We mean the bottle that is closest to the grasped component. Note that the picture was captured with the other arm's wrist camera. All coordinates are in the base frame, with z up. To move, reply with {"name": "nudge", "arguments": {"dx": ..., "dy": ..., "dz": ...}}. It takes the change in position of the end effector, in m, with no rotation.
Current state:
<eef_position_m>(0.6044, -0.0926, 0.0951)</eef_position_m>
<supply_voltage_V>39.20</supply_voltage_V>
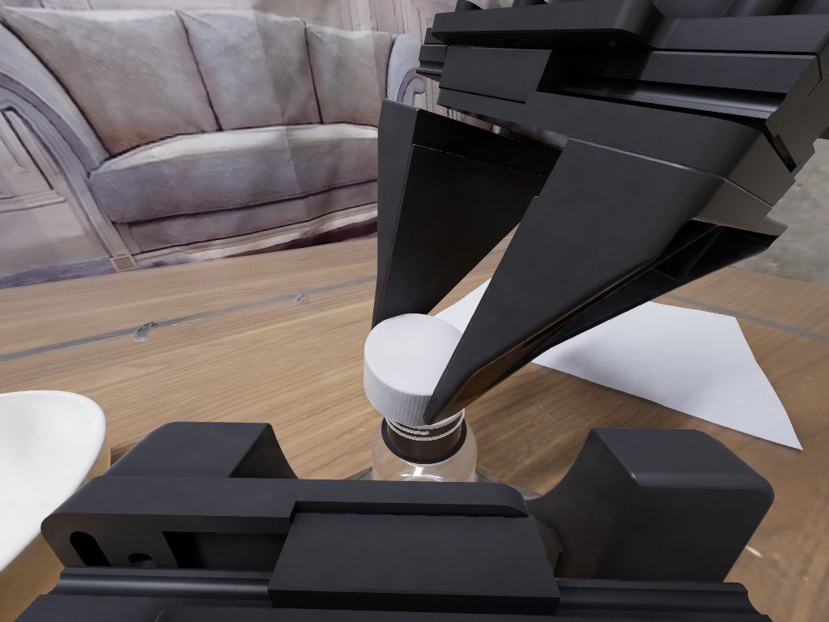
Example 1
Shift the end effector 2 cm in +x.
{"name": "nudge", "arguments": {"dx": 0.0200, "dy": 0.0000, "dz": 0.0000}}
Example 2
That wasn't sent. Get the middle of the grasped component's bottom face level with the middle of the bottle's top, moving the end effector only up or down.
{"name": "nudge", "arguments": {"dx": 0.0000, "dy": 0.0000, "dz": -0.0110}}
